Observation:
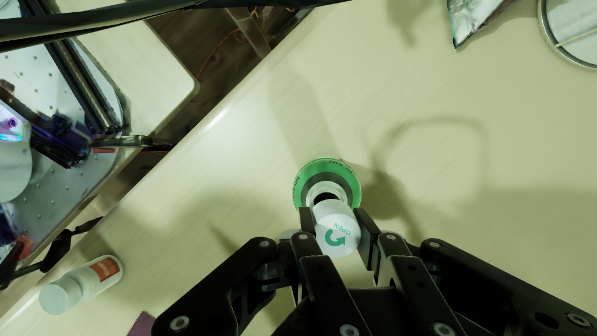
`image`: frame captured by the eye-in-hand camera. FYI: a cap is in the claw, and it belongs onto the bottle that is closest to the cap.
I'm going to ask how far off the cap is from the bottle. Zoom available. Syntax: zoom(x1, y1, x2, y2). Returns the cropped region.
zoom(290, 180, 390, 280)
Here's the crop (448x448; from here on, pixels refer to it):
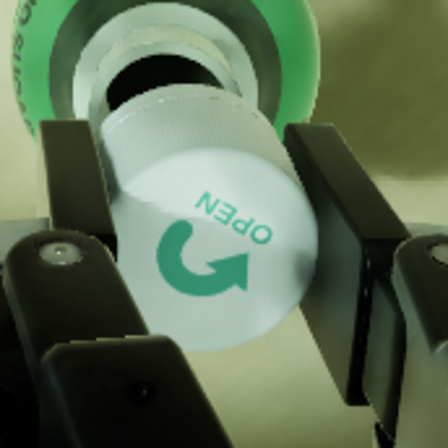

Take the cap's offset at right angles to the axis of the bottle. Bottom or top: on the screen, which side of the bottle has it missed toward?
bottom

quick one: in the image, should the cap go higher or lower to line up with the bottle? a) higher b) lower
a

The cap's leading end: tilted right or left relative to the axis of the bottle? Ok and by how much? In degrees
Left, 8°

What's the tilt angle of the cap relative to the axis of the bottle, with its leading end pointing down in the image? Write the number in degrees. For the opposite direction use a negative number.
-11

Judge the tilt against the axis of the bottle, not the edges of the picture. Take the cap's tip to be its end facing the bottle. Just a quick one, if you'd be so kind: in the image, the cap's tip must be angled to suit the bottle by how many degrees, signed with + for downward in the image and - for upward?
+11°
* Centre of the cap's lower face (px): [182, 181]
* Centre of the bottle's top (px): [166, 119]
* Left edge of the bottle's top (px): [86, 118]
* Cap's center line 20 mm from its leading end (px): [207, 251]
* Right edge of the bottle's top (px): [246, 121]
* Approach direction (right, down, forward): [0.10, -0.06, 0.99]

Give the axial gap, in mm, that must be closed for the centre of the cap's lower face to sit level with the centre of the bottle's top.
Can't tell exactly from nearly end-on: about 2 to 22 mm. A look from the side would settle it.
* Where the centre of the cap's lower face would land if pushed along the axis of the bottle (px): [180, 157]
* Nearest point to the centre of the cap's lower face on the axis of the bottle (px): [167, 140]
